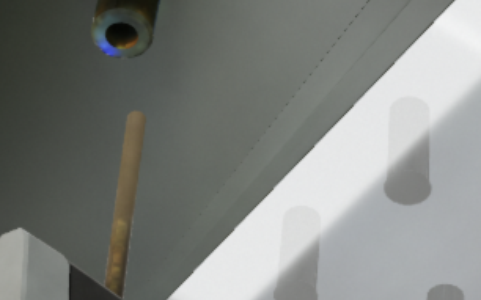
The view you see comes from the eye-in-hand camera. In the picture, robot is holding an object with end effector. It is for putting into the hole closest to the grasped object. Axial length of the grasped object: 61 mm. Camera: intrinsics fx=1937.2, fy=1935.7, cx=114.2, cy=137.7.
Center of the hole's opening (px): (121, 35)
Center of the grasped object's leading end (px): (136, 117)
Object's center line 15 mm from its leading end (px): (124, 209)
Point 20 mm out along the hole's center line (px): (96, 158)

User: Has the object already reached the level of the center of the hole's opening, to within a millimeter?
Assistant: No
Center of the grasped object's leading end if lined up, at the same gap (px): (109, 97)
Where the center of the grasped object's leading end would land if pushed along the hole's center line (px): (148, 55)

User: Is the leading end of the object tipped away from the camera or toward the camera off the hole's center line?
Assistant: Away

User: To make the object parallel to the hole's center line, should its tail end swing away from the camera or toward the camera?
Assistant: Away

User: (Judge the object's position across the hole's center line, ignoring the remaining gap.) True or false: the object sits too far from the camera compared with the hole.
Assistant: True

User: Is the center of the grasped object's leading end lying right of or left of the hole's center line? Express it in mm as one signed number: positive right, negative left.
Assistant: 3.2

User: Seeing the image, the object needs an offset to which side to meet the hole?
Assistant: The left
